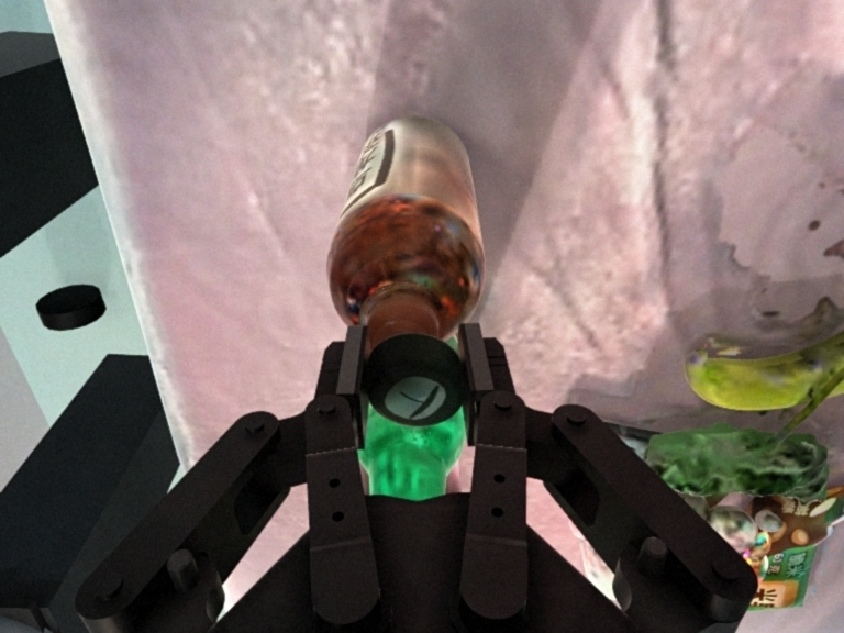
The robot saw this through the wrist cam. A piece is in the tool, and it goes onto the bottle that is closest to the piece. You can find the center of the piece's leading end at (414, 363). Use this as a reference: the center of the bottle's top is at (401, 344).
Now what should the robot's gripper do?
Tilt the piece's rear end 7° closer to the camera, pivoting on its leading end. Shift the piece 5 mm left. Then push it straight on.
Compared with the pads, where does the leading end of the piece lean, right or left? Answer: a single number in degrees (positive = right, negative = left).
0
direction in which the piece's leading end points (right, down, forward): [-0.02, -0.64, 0.77]
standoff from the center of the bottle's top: 11 mm
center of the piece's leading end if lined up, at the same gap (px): (400, 364)
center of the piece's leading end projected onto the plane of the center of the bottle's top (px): (414, 343)
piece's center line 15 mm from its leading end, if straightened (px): (413, 393)
